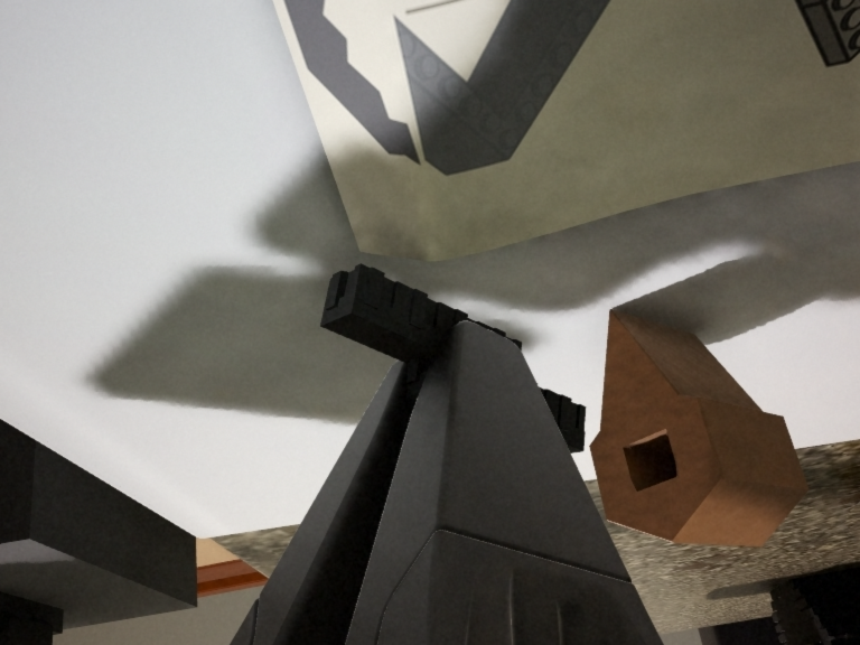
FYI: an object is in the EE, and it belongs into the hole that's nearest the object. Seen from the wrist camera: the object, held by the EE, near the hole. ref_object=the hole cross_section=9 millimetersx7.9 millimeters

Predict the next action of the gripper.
Tilt the object's tail end 10.5° toward the bottom of the picture and 3.6° toward the viewer, pivoting on its leading end. Turn it 12.5° anticlockwise, as seen from its tail end. Shift the object 2.5 mm toward the bottom of the picture and 0.6 mm away from the viewer. Then guide it straight in.
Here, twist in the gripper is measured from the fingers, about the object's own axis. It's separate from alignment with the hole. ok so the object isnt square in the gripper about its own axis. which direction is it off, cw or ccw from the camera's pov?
cw
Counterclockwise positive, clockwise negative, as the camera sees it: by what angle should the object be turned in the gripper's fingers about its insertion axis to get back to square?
11.2°
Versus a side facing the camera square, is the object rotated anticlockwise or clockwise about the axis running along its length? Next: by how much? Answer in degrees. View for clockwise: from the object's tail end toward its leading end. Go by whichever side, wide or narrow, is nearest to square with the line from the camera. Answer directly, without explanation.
24.6° anticlockwise
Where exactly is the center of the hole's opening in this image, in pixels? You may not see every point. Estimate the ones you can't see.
[650, 461]
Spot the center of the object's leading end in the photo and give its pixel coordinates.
[569, 432]
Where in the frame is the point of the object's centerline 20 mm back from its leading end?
[467, 389]
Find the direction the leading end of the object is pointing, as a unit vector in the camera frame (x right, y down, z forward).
[0.77, 0.36, 0.53]
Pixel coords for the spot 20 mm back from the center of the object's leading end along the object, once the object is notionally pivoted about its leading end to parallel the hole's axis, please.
[468, 417]
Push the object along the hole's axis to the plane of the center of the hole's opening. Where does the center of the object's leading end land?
[655, 446]
